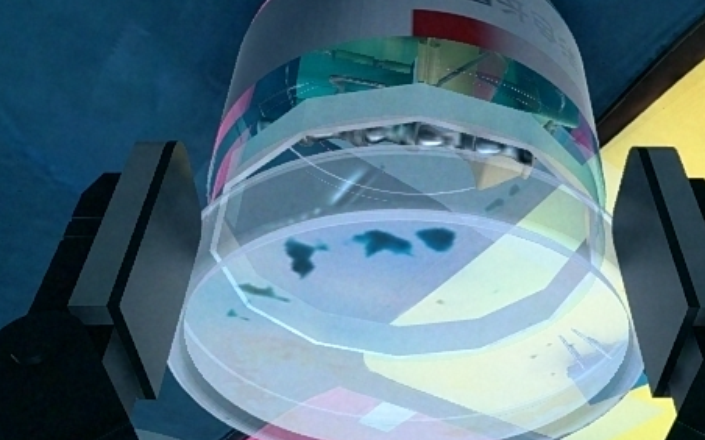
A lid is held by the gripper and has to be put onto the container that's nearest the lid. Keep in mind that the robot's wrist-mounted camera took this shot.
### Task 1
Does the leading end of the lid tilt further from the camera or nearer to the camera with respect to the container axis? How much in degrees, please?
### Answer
further, 1 deg
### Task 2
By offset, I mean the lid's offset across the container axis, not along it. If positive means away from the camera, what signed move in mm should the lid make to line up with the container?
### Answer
+6.9 mm
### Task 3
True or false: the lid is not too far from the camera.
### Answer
True
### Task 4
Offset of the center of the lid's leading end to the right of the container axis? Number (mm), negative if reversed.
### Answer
0.6
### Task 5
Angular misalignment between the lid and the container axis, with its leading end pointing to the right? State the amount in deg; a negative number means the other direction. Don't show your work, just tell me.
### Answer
0
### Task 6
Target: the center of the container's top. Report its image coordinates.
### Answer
(408, 260)
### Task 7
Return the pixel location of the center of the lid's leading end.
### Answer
(409, 313)
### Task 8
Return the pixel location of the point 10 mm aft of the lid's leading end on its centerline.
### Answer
(408, 352)
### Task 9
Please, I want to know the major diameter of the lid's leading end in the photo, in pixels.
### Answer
473 px
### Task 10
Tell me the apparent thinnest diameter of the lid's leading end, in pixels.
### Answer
275 px
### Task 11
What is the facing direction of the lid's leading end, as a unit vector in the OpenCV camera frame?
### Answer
[-0.01, -0.75, 0.66]
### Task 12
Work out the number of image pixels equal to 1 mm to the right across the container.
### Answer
4.1
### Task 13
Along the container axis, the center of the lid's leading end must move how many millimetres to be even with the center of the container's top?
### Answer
20.2 mm
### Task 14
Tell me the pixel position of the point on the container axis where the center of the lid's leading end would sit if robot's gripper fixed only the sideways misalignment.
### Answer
(406, 330)
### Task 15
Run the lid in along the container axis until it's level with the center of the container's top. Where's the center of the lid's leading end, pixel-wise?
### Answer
(411, 242)
